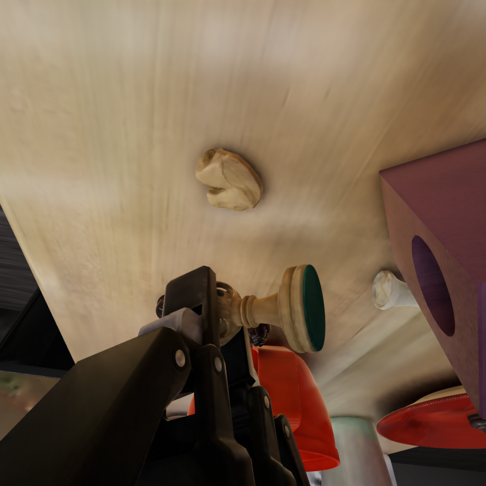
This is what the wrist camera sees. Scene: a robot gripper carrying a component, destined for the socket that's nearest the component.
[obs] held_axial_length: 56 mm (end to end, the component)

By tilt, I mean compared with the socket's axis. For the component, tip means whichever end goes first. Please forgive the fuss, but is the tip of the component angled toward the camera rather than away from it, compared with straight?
Yes
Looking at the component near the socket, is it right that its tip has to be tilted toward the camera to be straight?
No
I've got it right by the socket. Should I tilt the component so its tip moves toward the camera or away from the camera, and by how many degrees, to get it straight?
Tip away from the camera, 6°
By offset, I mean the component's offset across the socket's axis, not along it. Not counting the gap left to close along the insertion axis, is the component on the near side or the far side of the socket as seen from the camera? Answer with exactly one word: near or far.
near
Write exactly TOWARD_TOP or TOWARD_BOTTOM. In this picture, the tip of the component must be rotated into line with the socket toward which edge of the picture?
TOWARD_TOP
